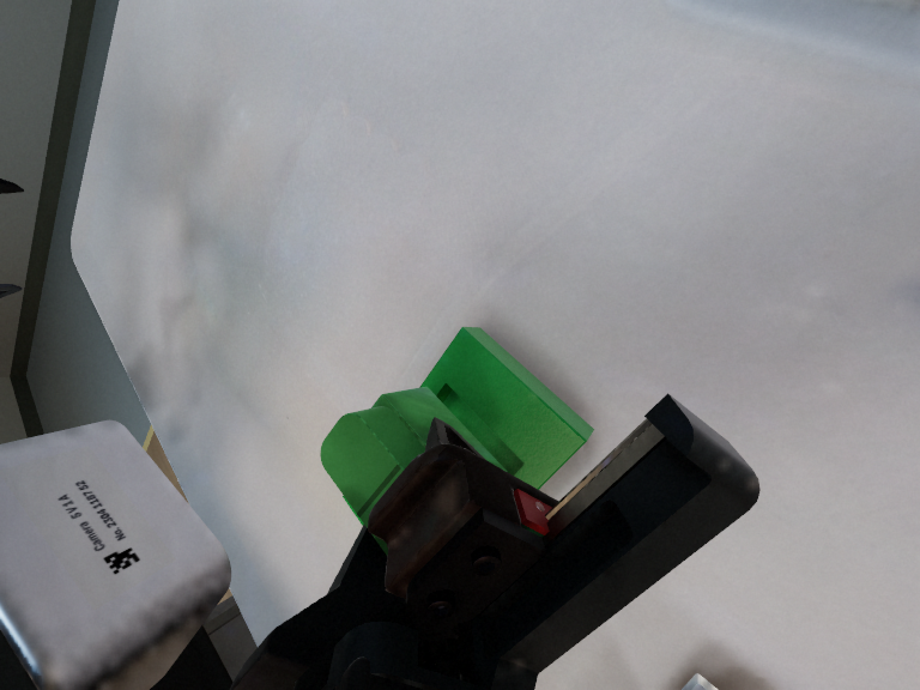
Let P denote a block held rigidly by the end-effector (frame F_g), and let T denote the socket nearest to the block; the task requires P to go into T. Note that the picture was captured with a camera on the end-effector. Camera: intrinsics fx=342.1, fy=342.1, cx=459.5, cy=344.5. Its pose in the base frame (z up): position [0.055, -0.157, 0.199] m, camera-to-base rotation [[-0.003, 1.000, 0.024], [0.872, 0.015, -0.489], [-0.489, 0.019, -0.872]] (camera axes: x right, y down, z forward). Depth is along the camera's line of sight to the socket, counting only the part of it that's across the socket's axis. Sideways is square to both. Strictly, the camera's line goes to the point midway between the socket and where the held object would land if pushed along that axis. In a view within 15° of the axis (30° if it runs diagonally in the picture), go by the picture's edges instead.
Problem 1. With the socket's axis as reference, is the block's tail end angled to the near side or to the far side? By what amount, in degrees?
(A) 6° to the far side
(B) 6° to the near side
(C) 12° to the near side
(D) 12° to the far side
B

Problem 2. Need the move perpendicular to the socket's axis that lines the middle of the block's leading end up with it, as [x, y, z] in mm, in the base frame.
[2.1, -3.4, 0.0]

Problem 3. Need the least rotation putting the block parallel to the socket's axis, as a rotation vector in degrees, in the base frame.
[5, 3, 0]

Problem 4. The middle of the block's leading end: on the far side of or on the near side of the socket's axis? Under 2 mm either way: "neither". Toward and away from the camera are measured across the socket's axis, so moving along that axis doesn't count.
Near side

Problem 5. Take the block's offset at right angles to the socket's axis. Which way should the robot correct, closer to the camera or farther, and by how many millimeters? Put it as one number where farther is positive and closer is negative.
+4.0 mm
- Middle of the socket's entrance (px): [467, 440]
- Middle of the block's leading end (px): [449, 450]
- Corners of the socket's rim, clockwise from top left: [445, 382], [524, 463], [489, 501], [418, 419]
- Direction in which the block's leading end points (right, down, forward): [0.41, 0.02, 0.91]
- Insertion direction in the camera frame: [0.49, -0.02, 0.87]
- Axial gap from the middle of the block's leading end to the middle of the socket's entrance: 25.7 mm
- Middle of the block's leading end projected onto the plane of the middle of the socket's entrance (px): [472, 437]
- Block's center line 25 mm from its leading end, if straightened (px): [419, 466]
